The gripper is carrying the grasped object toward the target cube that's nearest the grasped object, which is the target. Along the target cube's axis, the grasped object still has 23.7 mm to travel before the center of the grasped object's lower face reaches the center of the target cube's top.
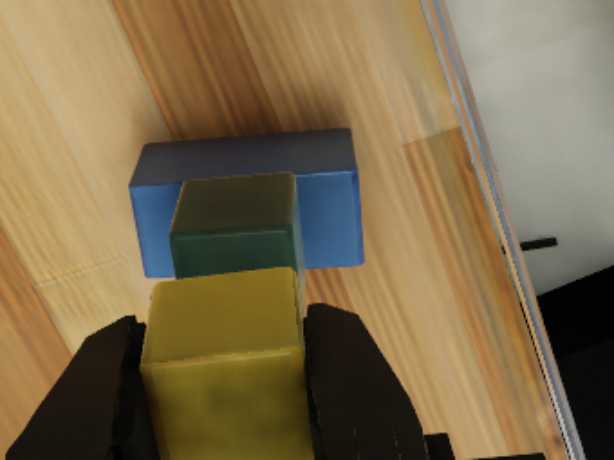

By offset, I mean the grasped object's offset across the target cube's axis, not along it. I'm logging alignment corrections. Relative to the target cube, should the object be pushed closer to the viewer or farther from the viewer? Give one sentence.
It should be pushed farther from the viewer.
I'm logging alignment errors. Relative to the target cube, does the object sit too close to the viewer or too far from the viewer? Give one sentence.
It sits too close to the viewer.
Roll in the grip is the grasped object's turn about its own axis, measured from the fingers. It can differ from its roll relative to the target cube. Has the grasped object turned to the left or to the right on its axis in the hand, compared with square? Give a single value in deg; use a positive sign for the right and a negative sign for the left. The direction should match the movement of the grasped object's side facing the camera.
-1
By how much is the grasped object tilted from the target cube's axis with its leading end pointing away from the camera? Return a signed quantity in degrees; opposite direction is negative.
1
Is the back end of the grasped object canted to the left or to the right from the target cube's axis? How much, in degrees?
right, 4°
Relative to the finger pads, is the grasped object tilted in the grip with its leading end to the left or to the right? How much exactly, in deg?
0°
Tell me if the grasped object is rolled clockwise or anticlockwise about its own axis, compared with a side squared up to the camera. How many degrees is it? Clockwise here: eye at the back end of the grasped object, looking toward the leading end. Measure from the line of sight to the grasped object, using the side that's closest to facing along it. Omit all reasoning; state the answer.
anticlockwise, 9°
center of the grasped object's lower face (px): (233, 333)
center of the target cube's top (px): (237, 286)
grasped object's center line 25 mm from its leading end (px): (232, 409)
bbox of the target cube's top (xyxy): [166, 225, 304, 343]
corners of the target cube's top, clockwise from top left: (166, 235), (292, 225), (304, 336), (185, 343)
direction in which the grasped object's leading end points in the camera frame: [0.02, -0.41, 0.91]
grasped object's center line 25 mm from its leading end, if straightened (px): (223, 411)
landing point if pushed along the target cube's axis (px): (240, 274)
